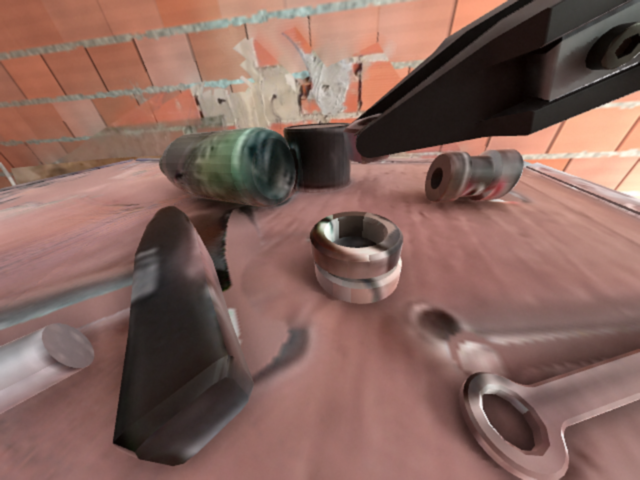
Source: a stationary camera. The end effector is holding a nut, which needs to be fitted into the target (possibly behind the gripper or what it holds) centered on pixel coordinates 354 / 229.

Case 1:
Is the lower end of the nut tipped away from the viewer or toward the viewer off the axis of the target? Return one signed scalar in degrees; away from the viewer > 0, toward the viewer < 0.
9

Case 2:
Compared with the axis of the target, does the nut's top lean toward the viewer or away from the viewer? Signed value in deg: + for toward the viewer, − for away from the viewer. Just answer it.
9

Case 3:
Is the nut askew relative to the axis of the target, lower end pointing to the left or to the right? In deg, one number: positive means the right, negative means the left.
11

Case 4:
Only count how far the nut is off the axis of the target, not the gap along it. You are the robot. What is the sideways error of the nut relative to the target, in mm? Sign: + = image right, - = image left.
+4.6 mm

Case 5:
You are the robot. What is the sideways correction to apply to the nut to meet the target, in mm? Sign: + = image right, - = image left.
-4.6 mm
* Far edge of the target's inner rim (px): (356, 215)
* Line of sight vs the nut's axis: 71°
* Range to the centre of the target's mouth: 8.2 cm
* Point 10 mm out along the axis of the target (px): (355, 207)
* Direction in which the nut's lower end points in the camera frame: [0.28, 0.74, 0.62]
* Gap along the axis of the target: 28.9 mm
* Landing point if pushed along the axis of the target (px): (366, 230)
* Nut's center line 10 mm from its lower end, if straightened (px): (375, 119)
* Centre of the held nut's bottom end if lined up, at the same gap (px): (358, 155)
